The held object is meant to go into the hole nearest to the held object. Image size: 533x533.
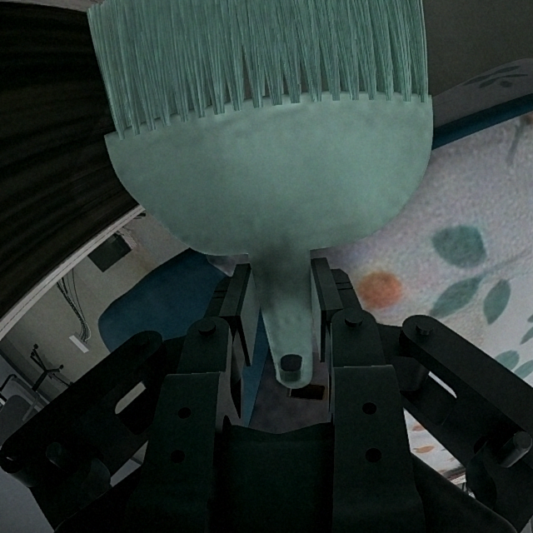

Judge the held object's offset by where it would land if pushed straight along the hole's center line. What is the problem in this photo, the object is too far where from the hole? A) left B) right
A
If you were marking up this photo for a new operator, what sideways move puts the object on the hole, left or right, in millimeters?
Right, 7.0 mm
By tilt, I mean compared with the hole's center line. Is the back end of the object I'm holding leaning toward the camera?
No.
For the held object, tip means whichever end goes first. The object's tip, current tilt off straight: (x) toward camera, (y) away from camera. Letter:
x
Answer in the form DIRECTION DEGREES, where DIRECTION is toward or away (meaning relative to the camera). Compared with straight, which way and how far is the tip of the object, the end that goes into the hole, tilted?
toward 4
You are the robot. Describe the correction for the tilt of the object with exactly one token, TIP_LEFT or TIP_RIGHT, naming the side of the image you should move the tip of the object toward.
TIP_LEFT
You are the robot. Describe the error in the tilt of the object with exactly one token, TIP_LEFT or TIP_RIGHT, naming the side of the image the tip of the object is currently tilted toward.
TIP_RIGHT
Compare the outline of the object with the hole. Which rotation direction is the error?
Counterclockwise
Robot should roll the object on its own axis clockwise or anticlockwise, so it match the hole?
clockwise
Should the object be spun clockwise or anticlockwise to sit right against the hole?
clockwise
